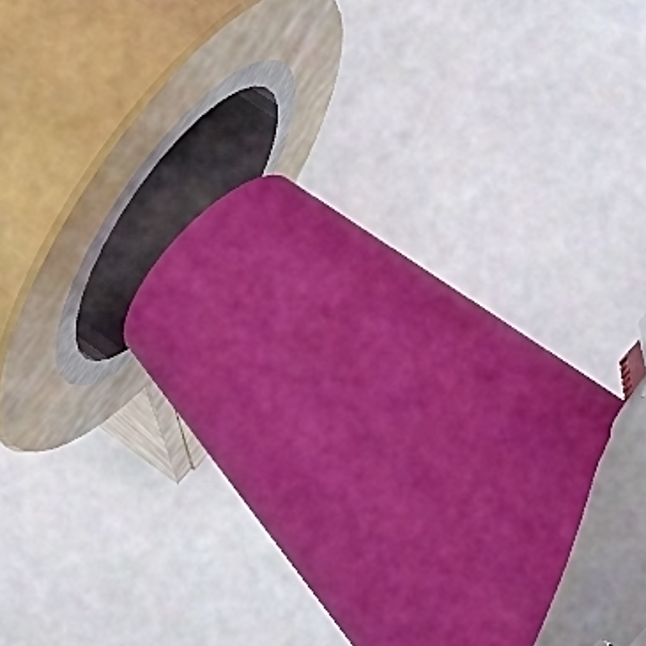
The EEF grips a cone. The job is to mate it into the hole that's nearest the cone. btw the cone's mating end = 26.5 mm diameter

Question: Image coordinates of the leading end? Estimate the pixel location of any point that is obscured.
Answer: [209, 265]
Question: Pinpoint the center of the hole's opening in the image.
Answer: [180, 226]
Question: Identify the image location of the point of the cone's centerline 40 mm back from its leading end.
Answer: [530, 561]
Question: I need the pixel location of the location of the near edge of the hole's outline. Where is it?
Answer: [134, 193]
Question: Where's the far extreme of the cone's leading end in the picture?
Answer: [242, 288]
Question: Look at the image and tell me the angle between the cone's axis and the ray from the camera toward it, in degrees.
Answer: 69°
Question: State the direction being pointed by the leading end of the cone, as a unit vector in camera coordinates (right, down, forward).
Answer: [-0.69, -0.64, 0.34]
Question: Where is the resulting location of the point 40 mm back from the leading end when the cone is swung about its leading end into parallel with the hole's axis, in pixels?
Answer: [572, 514]
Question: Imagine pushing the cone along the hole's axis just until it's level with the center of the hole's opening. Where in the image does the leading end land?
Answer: [166, 235]
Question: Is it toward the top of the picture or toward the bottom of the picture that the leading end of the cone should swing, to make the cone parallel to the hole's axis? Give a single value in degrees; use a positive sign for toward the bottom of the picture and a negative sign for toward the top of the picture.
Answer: 8
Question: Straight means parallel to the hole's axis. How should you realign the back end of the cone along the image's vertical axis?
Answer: Tilt it up
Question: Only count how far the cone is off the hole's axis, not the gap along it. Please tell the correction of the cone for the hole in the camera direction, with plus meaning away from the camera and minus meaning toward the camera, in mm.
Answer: +1.8 mm
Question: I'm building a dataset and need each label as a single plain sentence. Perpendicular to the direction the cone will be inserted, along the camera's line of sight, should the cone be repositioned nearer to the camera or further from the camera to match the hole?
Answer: It should be repositioned further from the camera.
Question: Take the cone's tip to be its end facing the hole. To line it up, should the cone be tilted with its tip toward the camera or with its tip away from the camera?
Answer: Tilt it 4° with its tip toward the camera.
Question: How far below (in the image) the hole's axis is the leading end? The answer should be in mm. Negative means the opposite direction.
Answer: 1.4
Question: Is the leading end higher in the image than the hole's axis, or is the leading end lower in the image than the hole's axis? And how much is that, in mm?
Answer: lower, 1.4 mm
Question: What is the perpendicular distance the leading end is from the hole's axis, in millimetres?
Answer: 2.3 mm
